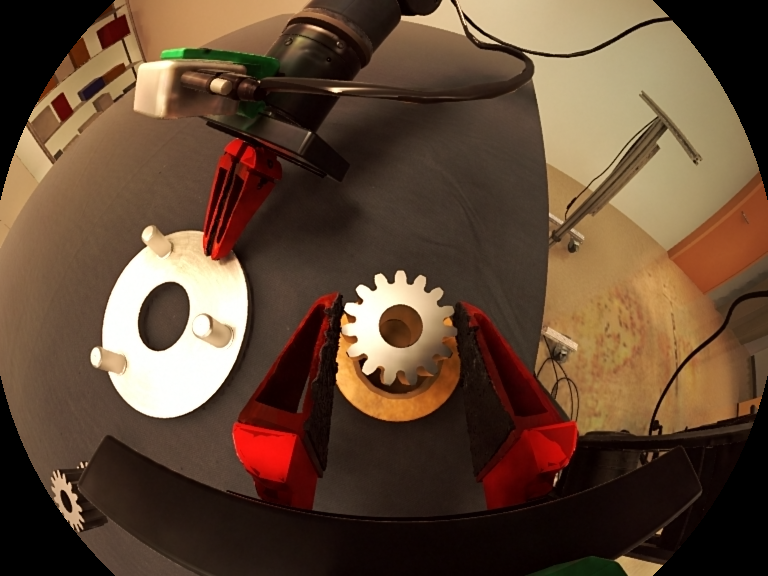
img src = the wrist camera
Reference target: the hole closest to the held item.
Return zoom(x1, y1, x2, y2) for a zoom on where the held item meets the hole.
zoom(300, 270, 470, 440)
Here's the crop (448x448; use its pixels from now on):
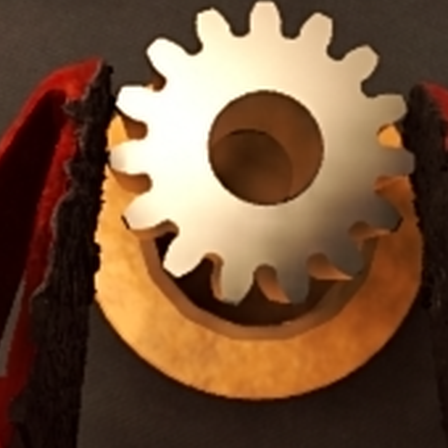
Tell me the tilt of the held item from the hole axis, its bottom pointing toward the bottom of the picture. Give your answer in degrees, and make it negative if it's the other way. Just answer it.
-6
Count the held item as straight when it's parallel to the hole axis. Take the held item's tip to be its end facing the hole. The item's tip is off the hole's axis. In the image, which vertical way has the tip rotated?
Up
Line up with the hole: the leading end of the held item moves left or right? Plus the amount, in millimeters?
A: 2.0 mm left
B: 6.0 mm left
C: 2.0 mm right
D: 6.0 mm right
D
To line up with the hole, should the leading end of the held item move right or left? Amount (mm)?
Right, 6.0 mm
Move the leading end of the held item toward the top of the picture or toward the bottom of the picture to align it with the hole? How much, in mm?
Down, 3.0 mm
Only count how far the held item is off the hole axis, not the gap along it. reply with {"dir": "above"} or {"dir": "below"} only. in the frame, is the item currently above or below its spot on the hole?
{"dir": "above"}
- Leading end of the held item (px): [248, 174]
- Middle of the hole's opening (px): [260, 218]
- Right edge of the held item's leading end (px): [371, 174]
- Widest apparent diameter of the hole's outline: 215 px
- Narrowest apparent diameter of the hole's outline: 208 px
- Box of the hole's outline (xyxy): [151, 116, 364, 325]
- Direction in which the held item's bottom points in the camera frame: [-0.06, 0.31, 0.95]
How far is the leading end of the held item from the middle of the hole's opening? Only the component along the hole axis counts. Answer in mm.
Hard to tell when looking along the axis: probably 21 to 36 mm. A look from the side would settle it.
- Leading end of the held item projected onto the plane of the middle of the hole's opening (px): [230, 203]
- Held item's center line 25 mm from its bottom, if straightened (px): [273, 129]
